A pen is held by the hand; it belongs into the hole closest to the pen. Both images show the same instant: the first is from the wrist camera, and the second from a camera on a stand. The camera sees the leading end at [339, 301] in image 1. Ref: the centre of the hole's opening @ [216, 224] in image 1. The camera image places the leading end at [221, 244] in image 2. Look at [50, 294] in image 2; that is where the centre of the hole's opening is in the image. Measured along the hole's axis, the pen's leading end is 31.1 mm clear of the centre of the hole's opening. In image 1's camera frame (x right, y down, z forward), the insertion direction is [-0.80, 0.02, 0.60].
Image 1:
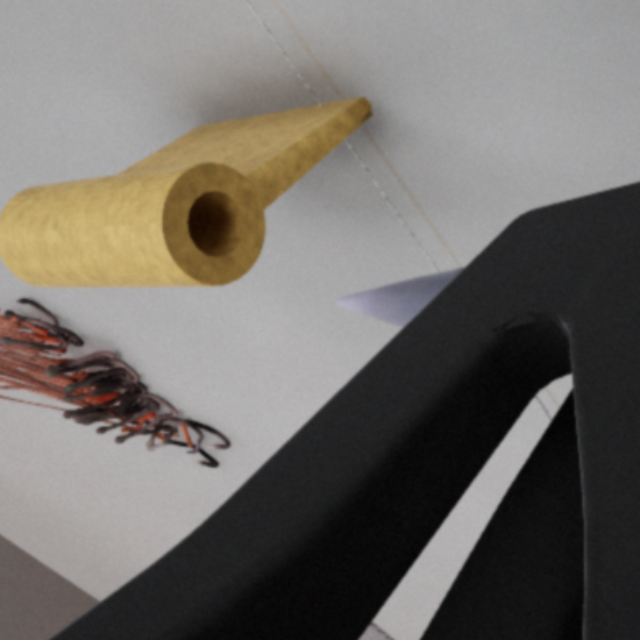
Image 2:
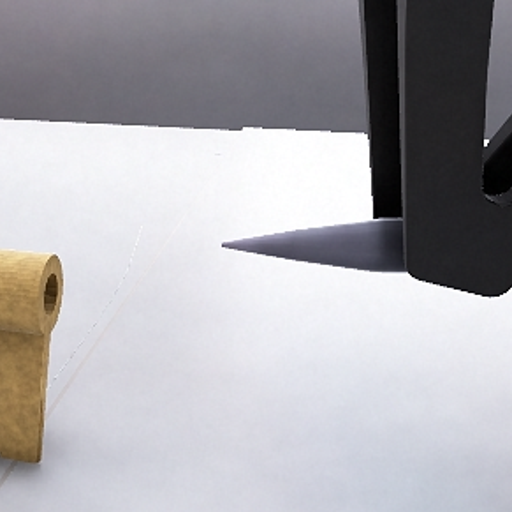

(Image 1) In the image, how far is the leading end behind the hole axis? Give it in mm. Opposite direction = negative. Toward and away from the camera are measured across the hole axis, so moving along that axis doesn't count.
-9
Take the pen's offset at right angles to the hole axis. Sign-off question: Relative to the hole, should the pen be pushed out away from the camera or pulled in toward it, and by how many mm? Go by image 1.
Out away from the camera, 9 mm
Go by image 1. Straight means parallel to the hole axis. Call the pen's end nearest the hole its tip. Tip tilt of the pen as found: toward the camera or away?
As found, the tip is tilted 5° away from the camera.
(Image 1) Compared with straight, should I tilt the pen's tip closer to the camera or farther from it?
Closer to the camera.
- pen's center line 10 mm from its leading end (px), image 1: [408, 304]
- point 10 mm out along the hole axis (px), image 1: [268, 220]
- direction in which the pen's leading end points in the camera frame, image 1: [-0.74, 0.01, 0.67]
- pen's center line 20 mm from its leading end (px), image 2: [343, 245]
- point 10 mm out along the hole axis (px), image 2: [101, 300]
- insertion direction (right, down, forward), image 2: [-0.96, -0.12, 0.27]
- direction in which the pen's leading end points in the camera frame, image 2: [-0.97, -0.03, 0.25]
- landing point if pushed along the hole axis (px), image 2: [50, 230]
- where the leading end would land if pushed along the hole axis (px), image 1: [155, 300]
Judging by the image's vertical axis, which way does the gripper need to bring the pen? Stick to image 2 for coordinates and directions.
Down
